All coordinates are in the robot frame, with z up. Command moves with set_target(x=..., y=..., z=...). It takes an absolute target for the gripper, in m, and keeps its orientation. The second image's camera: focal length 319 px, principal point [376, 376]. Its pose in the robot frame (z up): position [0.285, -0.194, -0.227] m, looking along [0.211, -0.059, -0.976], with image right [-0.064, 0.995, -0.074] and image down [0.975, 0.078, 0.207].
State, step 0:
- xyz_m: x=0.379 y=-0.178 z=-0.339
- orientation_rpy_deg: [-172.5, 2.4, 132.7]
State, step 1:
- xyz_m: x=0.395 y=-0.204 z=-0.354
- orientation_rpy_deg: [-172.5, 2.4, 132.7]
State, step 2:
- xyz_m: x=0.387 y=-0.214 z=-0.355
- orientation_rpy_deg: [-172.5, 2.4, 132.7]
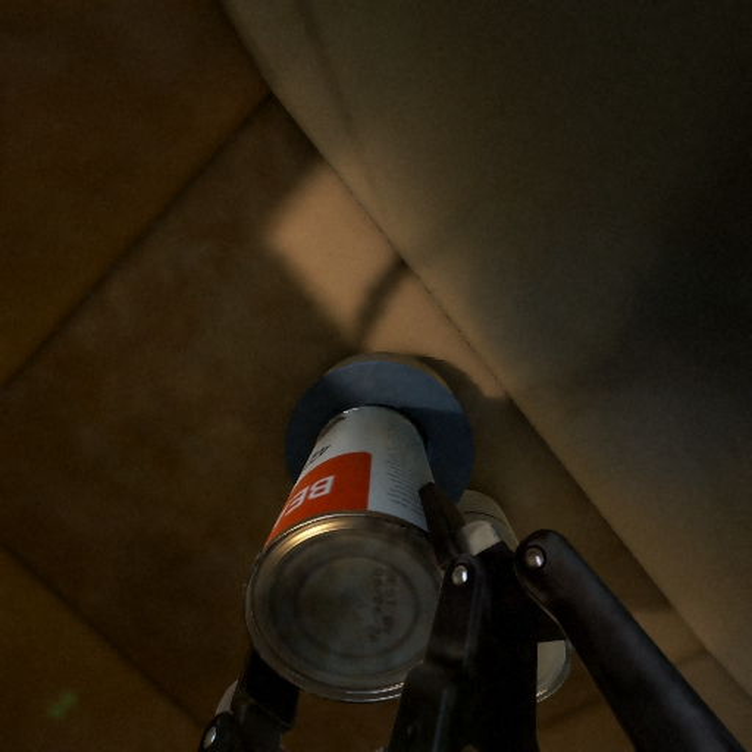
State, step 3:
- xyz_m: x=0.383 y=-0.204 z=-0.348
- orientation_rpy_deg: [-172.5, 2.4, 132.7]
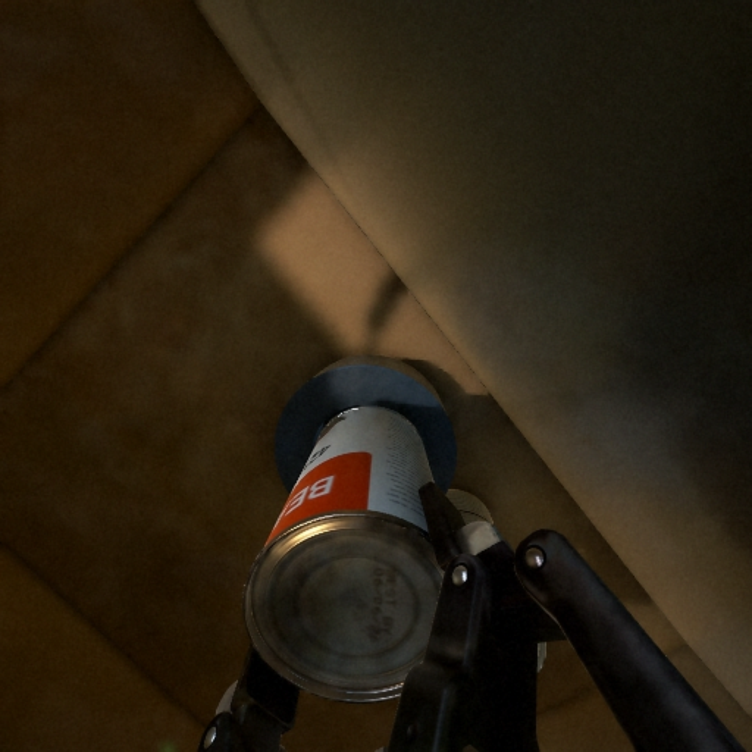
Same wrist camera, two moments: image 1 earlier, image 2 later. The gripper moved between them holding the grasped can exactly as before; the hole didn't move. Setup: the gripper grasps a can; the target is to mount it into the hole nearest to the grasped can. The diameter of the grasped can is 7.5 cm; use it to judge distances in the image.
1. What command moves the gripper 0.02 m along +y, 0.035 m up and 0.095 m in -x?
set_target(x=0.288, y=-0.184, z=-0.313)
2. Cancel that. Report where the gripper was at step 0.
x=0.379 y=-0.178 z=-0.339
